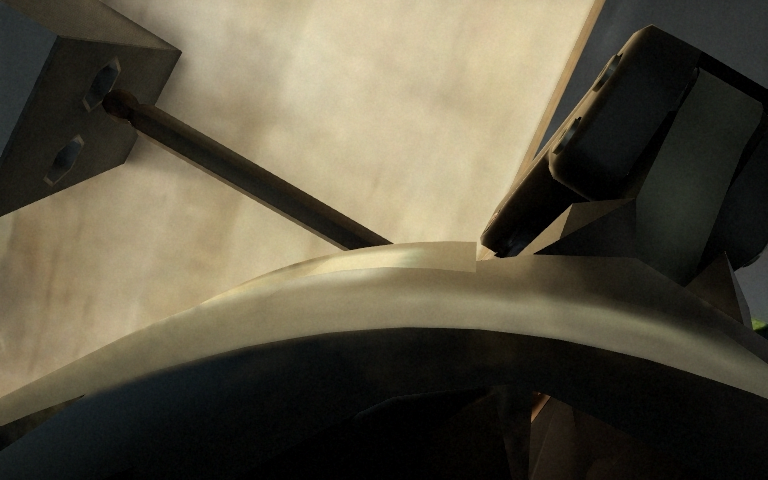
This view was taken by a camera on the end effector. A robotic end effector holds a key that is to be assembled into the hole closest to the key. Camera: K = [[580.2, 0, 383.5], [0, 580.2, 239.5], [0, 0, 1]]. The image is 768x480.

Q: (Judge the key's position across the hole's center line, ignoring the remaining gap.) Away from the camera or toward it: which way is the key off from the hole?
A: away
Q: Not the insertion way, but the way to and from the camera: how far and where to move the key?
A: 3 mm closer to the camera
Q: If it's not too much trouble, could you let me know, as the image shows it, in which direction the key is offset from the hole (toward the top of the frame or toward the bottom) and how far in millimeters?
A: Toward the bottom of the frame, 2 mm
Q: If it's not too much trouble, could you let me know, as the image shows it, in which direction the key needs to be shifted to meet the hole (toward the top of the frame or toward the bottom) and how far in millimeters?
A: Toward the top of the frame, 2 mm
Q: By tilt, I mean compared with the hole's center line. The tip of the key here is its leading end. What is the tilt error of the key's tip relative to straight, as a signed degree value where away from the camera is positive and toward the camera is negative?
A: +4°
